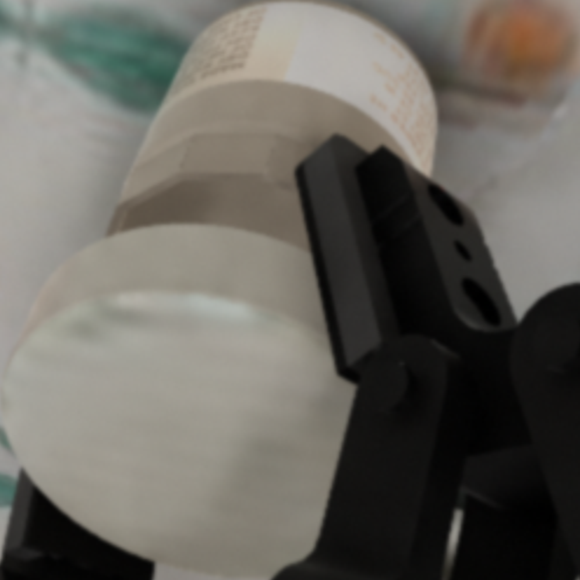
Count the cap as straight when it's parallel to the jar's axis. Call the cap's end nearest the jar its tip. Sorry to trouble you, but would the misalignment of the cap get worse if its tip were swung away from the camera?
Yes
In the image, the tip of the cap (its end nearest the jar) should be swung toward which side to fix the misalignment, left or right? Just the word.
right
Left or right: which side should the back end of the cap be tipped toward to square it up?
Left
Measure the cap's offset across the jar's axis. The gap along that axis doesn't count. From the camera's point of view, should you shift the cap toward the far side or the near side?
The far side
